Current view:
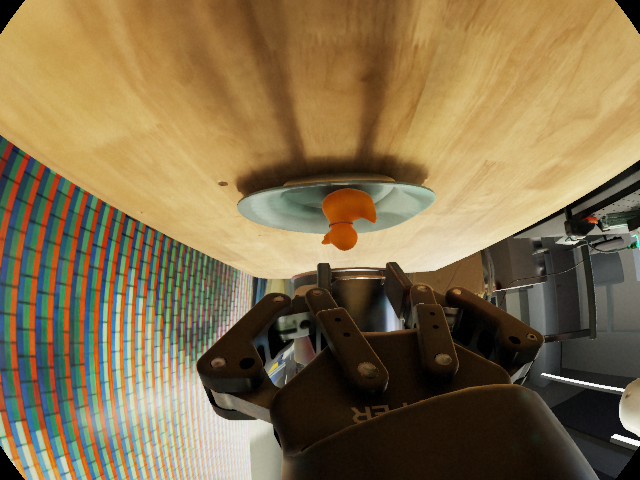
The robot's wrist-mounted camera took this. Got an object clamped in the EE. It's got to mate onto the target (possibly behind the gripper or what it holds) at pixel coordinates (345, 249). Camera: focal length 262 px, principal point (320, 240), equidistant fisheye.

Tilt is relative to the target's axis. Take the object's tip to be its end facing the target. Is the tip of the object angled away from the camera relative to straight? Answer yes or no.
yes
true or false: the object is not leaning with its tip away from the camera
false
